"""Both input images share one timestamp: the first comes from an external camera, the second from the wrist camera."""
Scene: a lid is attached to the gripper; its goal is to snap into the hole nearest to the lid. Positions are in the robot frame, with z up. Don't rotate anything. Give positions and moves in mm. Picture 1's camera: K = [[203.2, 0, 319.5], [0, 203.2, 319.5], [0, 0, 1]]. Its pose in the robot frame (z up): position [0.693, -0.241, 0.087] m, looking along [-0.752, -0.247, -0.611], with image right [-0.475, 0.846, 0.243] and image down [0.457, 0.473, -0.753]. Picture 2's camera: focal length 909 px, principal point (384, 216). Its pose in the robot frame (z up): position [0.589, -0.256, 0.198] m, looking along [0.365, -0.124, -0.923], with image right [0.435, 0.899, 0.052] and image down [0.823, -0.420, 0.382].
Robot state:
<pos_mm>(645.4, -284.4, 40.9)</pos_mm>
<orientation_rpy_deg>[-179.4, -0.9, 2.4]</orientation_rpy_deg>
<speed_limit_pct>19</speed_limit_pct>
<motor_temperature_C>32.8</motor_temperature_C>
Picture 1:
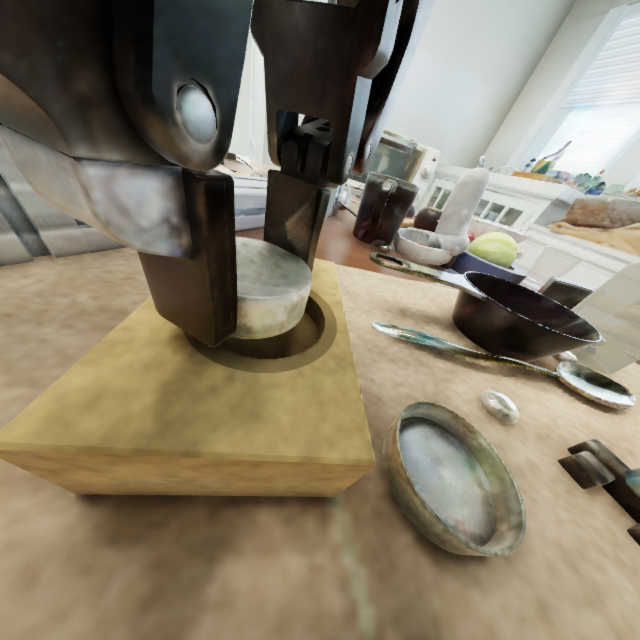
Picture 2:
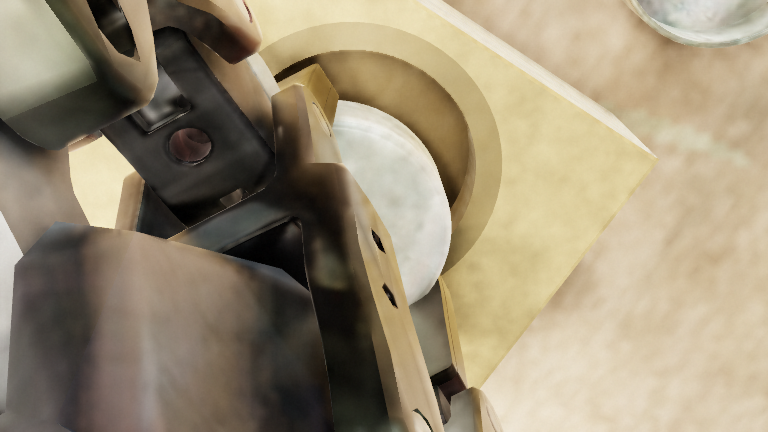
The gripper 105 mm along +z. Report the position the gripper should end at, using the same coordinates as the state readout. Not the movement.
(645.4, -284.4, 145.9)
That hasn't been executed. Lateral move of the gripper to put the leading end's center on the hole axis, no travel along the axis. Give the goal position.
(642.3, -278.5, 40.9)
